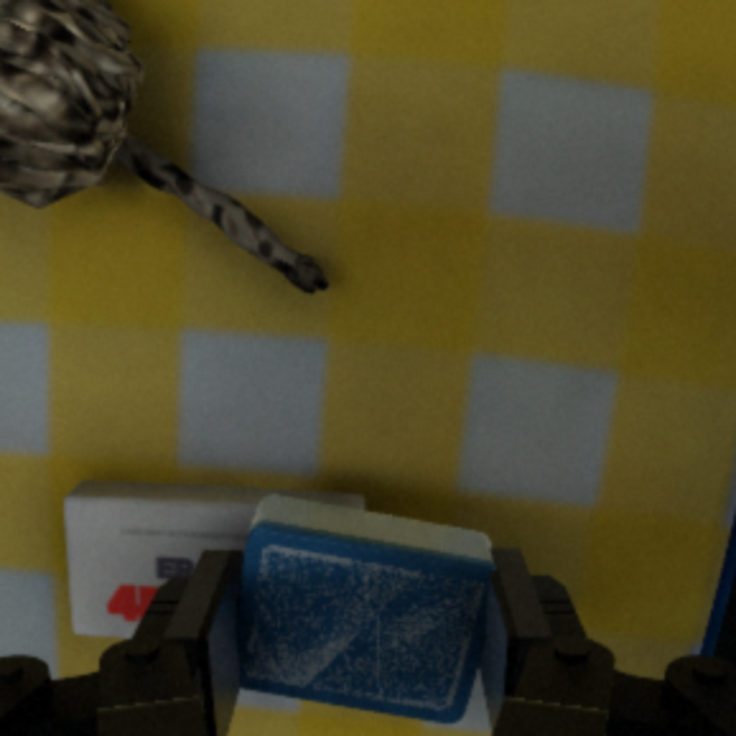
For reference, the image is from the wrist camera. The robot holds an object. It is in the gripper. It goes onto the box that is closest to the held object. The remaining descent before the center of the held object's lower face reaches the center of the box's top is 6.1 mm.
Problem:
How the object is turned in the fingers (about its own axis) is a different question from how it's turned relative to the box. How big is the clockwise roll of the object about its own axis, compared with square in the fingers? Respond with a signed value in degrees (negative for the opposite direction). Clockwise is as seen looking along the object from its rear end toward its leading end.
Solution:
11

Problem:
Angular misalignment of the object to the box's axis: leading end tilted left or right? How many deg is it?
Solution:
0°

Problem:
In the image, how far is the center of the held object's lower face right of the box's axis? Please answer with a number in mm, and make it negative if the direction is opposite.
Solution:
28.8

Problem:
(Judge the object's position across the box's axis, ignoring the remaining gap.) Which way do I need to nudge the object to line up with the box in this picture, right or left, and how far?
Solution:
Left, 28.8 mm

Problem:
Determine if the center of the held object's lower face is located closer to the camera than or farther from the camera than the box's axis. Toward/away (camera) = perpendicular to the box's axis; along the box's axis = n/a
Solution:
Closer

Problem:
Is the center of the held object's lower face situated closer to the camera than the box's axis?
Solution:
Yes

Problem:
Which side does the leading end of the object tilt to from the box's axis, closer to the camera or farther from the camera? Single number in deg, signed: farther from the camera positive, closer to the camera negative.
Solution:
0

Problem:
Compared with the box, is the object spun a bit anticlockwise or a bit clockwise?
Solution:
clockwise

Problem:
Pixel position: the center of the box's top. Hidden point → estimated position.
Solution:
[209, 577]

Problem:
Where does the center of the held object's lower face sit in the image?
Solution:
[362, 585]

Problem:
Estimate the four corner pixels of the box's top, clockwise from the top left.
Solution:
[60, 496], [365, 511], [356, 657], [70, 637]

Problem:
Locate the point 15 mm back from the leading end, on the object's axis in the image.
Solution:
[361, 621]

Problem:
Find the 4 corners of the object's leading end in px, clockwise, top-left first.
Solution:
[263, 490], [490, 531], [453, 673], [241, 636]

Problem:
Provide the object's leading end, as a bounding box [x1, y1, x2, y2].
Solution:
[241, 490, 490, 673]

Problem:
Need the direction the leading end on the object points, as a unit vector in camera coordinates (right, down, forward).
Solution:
[0.07, -0.41, 0.91]

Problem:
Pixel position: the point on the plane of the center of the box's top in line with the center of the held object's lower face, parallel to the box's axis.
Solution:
[363, 572]

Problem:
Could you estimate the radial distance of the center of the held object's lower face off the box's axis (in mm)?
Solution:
30.0 mm
